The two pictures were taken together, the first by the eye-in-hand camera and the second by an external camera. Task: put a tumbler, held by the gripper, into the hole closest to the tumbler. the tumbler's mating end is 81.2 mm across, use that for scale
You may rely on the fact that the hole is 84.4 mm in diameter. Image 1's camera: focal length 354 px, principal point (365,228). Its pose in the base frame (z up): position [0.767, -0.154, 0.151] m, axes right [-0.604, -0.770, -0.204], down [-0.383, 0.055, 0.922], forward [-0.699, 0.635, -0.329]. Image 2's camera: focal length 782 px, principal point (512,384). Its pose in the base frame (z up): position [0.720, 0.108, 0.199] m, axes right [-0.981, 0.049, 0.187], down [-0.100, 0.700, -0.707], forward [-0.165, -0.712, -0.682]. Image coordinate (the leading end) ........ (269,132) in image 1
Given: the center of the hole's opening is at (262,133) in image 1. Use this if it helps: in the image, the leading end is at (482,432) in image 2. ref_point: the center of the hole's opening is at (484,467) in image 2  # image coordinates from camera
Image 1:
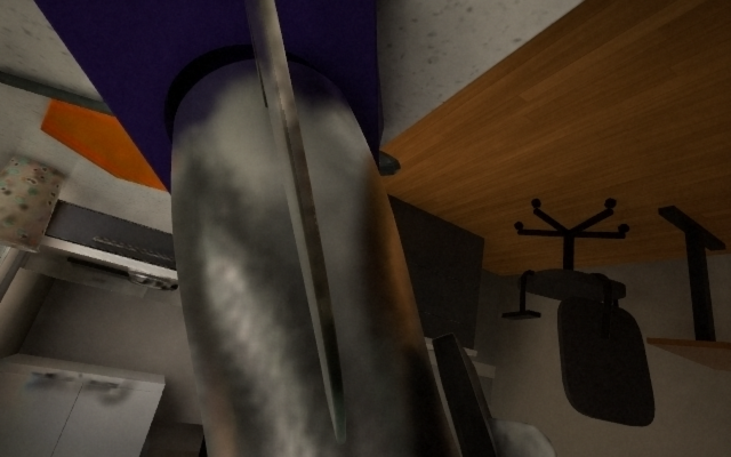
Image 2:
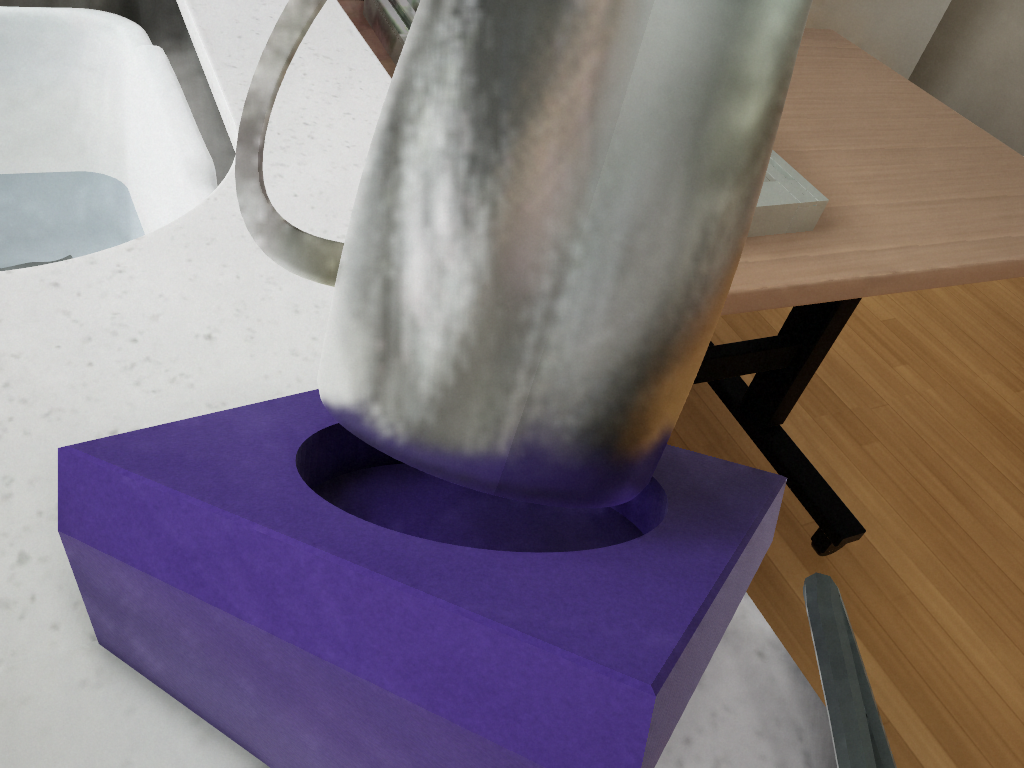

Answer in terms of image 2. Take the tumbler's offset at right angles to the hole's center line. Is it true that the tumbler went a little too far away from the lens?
Yes

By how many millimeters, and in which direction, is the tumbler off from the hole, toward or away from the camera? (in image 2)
5.8 mm away from the camera

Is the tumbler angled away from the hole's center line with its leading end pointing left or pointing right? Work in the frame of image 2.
left
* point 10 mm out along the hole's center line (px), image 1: (262,146)
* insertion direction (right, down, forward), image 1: [-0.21, -0.77, 0.60]
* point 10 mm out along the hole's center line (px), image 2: (490,426)
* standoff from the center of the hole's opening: 6.5 mm
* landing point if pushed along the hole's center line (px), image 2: (479,458)
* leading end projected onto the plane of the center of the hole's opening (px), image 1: (269,124)
